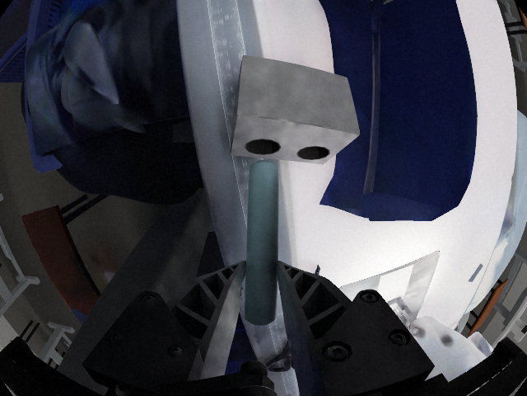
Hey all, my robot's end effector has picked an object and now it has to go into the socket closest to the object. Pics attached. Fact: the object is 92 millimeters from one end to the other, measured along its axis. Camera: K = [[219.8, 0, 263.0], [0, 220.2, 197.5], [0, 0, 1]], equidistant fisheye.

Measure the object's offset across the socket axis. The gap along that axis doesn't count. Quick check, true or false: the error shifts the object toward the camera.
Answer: False

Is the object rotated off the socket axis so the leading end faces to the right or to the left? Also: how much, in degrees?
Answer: right, 1°

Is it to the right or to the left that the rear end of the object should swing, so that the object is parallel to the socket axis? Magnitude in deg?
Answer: right, 1°

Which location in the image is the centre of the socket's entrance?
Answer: (262, 147)

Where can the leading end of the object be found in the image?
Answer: (263, 163)

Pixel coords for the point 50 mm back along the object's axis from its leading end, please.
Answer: (261, 249)

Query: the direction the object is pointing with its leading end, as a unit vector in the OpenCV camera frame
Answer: [0.02, -0.97, 0.23]

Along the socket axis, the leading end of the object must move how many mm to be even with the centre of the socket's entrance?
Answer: 8 mm

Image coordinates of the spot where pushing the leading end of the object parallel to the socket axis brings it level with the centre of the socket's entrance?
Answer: (264, 150)
